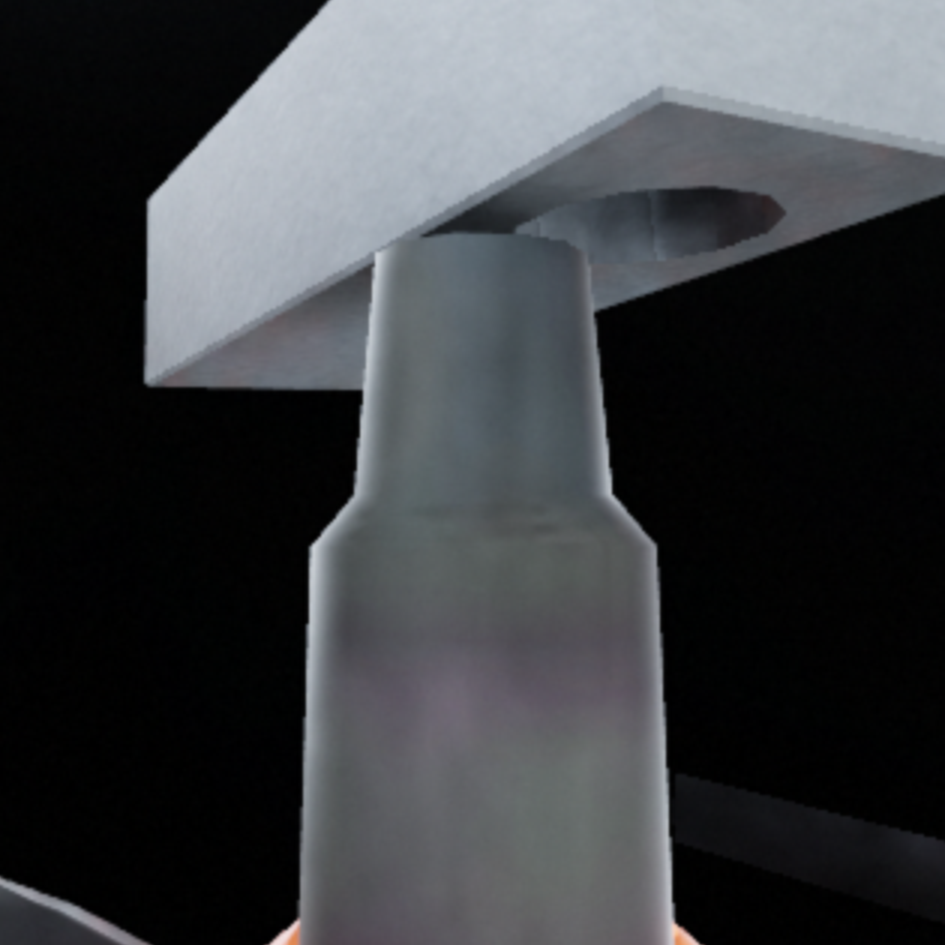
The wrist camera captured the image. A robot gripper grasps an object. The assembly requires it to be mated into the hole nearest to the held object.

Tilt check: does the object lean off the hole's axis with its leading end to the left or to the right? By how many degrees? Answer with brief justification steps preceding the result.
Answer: Leading end at [481, 260]
30 mm back along its center line: [484, 759]
If it were straight, that would be at [514, 759]
The difference has a component of 30.3 px to the left
At about 17.09 px/mm, that's 30.3 / 17.09 = 1.8 mm
Its rear end leans asin(1.8 / 30) = 3° that way, so its leading end points to the right
Final answer: right, 3°
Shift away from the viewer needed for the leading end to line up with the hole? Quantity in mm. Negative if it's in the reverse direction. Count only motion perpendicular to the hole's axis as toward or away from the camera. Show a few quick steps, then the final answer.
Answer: Leading end at [481, 260], hole at [645, 230]
Gap along the axis ≈ 2.4 mm
Pushed straight in, it lands at [479, 225]
Its miss has a component of 19.5 px toward the viewer
Scale that way ≈ 4.02 px/mm
Offset = 19.5 / 4.02 = 4.9 mm
Final answer: 4.9
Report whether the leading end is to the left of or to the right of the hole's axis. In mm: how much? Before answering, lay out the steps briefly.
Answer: Leading end at [481, 260], hole at [645, 230]
Gap along the axis ≈ 2.4 mm
Pushed straight in, it lands at [479, 225]
Its miss has a component of 165.3 px to the left
Scale that way ≈ 14.85 px/mm
Offset = 165.3 / 14.85 = 11.1 mm
Final answer: left, 11.1 mm
